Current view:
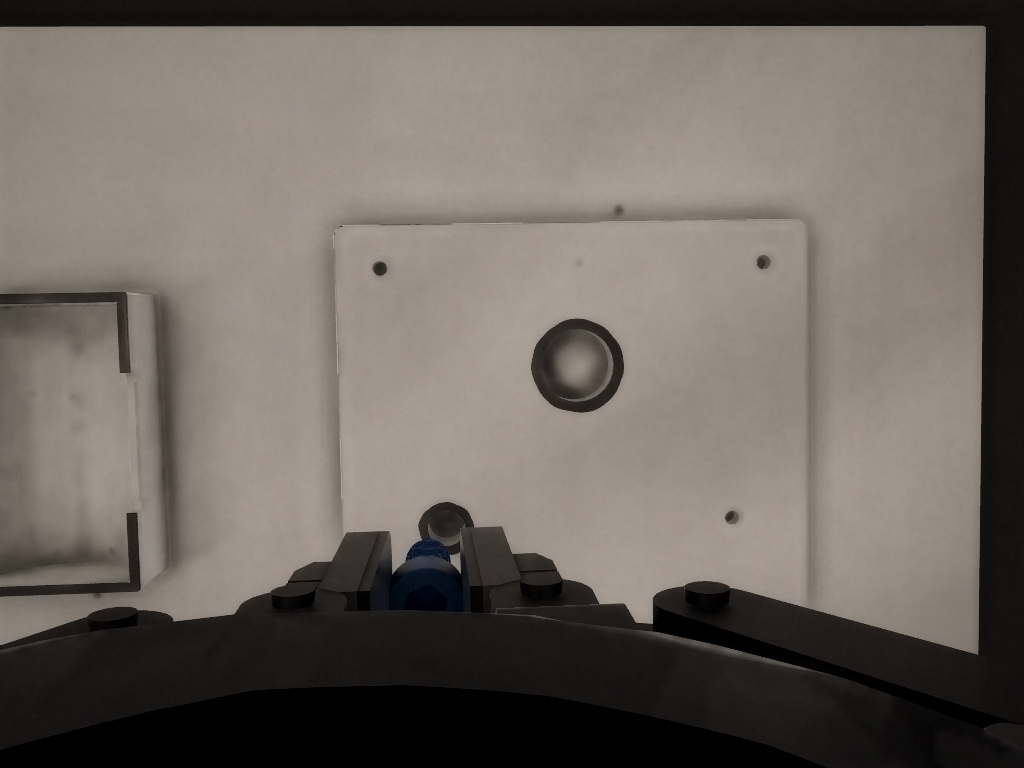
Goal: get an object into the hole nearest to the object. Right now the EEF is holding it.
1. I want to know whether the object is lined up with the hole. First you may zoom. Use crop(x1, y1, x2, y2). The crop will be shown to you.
crop(340, 430, 540, 630)
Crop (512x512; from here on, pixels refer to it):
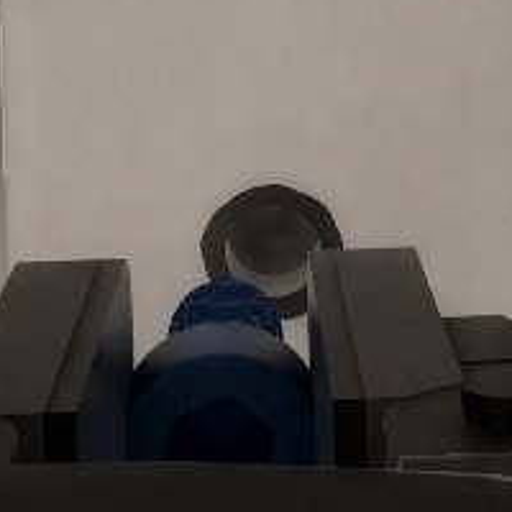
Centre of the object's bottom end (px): [226, 334]
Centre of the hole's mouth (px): [272, 252]
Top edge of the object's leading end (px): [225, 277]
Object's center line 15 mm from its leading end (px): [224, 394]
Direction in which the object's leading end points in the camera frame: [-0.08, -0.07, 0.99]
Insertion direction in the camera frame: [-0.06, -0.06, 1.00]
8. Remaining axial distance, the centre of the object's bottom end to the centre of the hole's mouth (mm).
Hard to tell when looking along the axis: about 41 to 65 mm. A side view would help.
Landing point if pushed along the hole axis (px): [239, 198]
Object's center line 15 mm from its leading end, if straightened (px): [220, 392]
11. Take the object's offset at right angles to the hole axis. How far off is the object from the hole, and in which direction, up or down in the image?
5 mm up
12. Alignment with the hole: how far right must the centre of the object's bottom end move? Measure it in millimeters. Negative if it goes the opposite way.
3
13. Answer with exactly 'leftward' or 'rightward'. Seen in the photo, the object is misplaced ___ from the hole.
leftward
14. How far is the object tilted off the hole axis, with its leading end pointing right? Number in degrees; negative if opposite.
-1
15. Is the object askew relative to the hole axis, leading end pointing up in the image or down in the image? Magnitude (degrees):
1 degree up
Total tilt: 1 degree
